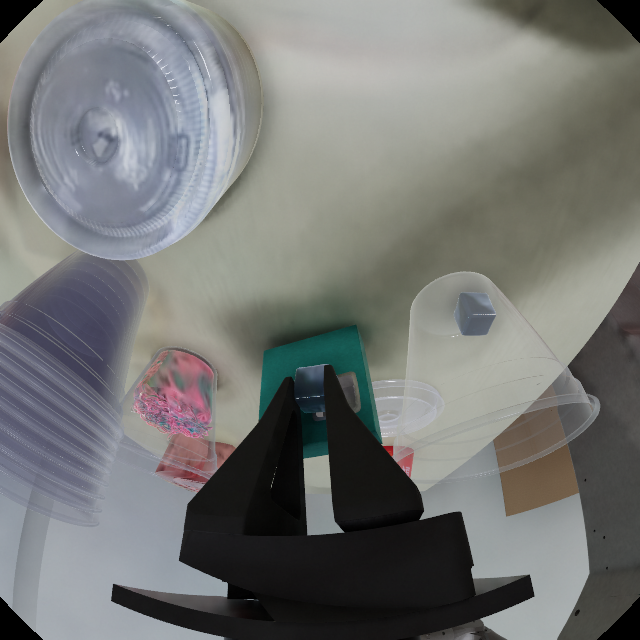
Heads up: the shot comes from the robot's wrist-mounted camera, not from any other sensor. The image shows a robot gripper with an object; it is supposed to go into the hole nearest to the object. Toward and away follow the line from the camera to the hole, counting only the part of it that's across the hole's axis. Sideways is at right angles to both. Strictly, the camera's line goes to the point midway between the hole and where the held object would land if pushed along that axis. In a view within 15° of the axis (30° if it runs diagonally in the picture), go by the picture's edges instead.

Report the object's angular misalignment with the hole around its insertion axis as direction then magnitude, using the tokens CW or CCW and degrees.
CW 8
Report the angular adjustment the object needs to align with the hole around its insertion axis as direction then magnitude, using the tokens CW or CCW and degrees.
CCW 8
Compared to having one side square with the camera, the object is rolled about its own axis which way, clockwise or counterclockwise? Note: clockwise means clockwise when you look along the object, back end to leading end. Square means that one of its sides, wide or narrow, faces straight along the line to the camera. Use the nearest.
Clockwise
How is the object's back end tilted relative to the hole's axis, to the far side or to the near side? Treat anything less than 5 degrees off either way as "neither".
neither
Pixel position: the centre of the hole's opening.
(334, 395)
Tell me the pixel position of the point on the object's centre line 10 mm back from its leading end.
(316, 388)
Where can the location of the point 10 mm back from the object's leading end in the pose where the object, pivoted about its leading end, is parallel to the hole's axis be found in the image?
(315, 387)
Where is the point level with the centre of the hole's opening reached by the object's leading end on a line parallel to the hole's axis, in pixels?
(324, 399)
